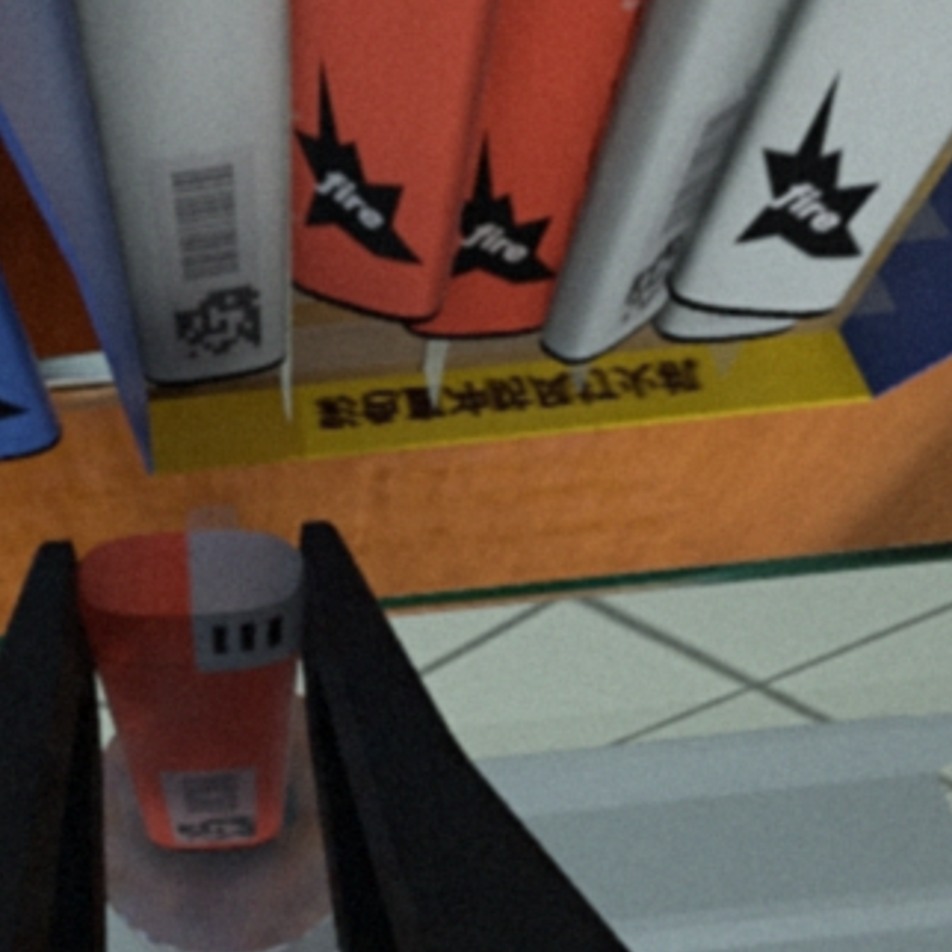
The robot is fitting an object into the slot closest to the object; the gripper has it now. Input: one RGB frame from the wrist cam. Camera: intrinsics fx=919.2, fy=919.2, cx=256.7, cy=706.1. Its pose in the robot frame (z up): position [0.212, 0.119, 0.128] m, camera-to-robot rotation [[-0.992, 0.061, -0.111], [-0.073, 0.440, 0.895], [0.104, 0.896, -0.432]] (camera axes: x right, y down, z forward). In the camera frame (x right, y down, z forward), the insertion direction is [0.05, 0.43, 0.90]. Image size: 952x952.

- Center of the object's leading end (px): (214, 821)
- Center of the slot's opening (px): (227, 809)
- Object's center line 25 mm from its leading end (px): (209, 770)
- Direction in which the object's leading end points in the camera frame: [-0.01, 0.44, 0.90]
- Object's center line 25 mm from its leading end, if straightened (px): (200, 771)
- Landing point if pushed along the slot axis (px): (215, 822)
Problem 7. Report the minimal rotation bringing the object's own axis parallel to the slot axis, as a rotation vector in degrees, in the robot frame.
[0, 0, 3]
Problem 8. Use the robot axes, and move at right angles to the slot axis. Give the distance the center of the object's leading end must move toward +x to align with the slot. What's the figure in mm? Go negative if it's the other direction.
-2.6
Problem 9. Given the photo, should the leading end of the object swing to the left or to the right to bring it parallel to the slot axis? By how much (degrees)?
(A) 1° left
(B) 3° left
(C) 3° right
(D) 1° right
C
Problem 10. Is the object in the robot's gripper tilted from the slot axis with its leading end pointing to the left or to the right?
Left
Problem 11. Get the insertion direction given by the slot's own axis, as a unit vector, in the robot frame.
[-0.12, 0.99, 0.00]
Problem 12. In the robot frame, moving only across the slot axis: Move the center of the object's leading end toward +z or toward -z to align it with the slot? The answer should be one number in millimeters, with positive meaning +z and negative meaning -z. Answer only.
-2.4
